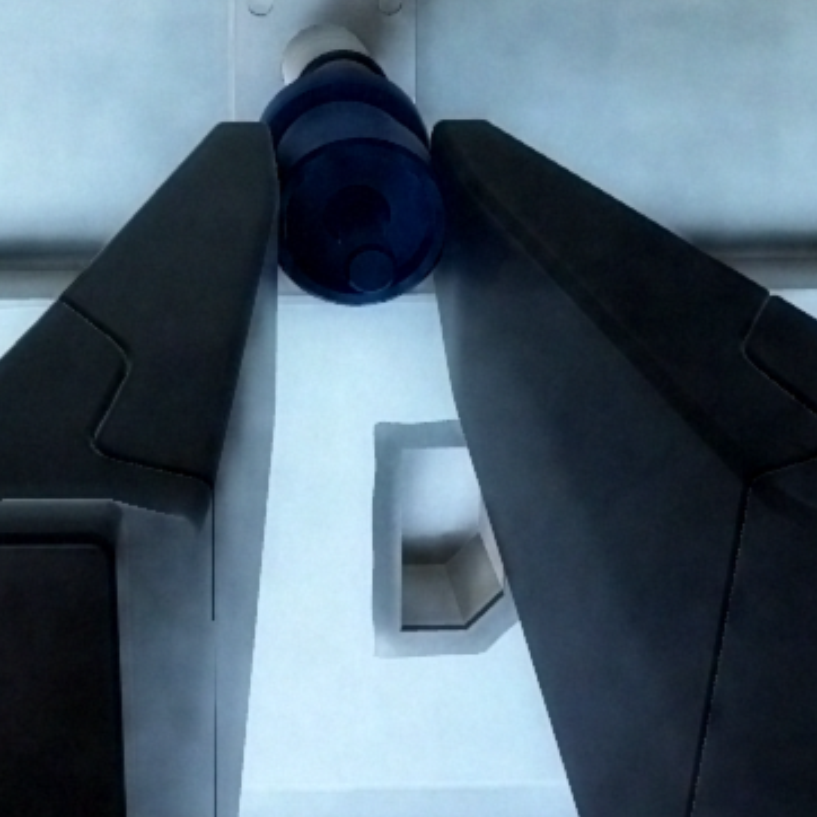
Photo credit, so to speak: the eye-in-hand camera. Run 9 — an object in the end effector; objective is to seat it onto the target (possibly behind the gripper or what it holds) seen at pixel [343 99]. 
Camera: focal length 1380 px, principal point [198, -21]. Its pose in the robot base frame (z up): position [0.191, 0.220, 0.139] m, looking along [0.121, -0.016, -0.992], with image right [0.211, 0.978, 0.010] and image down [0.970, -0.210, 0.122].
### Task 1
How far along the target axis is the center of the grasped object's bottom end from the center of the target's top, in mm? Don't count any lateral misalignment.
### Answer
Unclear from nearly end-on: probably 0 to 10 mm. A side view would settle it.
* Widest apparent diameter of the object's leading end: 176 px
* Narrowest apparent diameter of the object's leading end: 162 px
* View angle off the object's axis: 23 degrees
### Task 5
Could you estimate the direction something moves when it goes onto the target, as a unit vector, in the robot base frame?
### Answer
[0.00, 0.00, -1.00]
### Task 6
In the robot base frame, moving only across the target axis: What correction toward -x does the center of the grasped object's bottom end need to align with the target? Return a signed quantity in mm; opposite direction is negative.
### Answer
4
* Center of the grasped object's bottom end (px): [339, 148]
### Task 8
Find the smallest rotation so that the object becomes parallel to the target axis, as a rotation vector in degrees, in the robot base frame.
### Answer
[-2, -8, 0]
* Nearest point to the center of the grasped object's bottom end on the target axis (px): [345, 103]
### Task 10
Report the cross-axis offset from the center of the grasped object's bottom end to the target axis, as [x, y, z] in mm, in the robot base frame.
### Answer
[-3.6, 1.3, 0.0]
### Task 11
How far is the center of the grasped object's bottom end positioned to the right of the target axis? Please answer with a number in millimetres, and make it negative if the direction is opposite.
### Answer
0
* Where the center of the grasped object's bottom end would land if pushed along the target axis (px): [337, 143]
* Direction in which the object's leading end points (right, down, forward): [0.00, -0.26, 0.97]
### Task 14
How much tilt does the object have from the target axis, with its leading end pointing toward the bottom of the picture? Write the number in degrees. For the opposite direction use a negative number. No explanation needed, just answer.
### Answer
-8
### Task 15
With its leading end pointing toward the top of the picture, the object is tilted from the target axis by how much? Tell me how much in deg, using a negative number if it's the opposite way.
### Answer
8
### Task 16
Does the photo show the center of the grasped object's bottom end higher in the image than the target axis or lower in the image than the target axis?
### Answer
Lower
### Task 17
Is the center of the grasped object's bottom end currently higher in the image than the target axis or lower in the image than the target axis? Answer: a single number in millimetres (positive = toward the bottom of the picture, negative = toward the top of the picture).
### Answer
4
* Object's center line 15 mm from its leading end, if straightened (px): [362, 198]
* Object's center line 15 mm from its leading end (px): [359, 224]
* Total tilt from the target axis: 8 degrees
